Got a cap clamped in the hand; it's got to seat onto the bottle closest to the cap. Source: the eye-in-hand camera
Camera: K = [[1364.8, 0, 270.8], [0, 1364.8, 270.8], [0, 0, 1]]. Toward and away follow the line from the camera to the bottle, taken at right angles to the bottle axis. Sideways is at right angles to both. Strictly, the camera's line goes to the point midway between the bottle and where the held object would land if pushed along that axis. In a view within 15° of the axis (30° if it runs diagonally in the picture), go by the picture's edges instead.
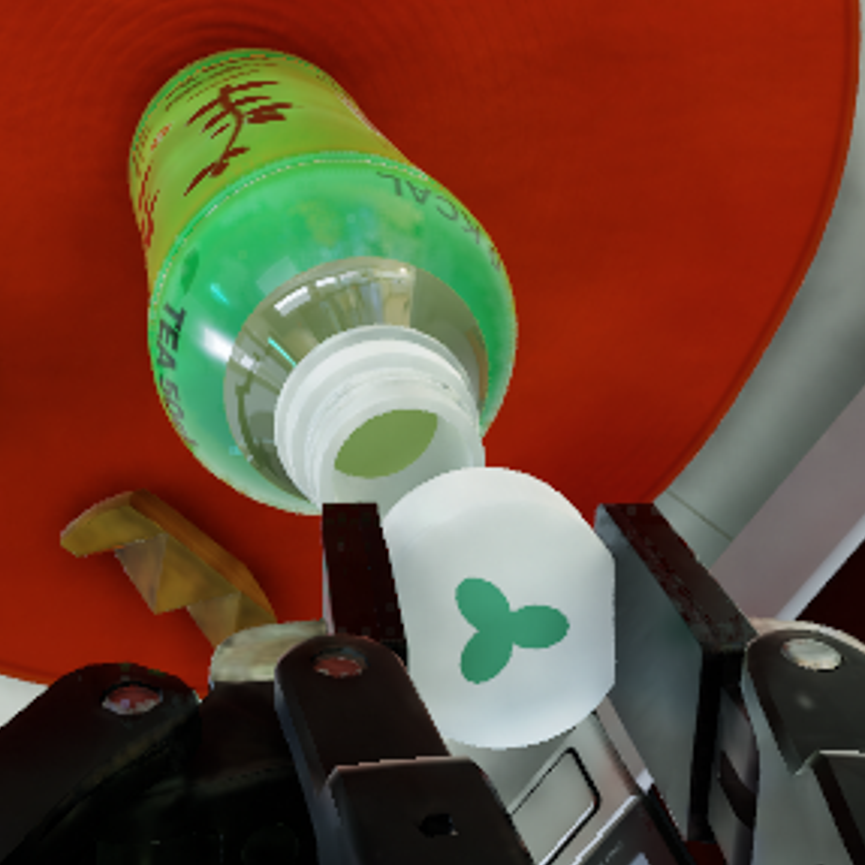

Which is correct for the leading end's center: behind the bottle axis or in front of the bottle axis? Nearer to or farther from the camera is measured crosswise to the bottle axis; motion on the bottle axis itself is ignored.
behind
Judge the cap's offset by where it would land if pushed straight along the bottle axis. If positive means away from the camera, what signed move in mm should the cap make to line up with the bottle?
-3 mm
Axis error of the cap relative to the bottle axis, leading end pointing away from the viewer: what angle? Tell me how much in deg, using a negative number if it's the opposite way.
13
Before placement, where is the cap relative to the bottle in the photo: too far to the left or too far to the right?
It's too far to the right.
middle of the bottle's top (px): (402, 475)
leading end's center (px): (480, 581)
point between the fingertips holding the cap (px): (489, 580)
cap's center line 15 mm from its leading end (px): (502, 624)
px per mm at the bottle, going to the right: 6.8
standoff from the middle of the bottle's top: 28 mm
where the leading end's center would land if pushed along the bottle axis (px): (428, 483)
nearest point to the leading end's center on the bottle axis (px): (451, 573)
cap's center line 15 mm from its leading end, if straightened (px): (515, 647)
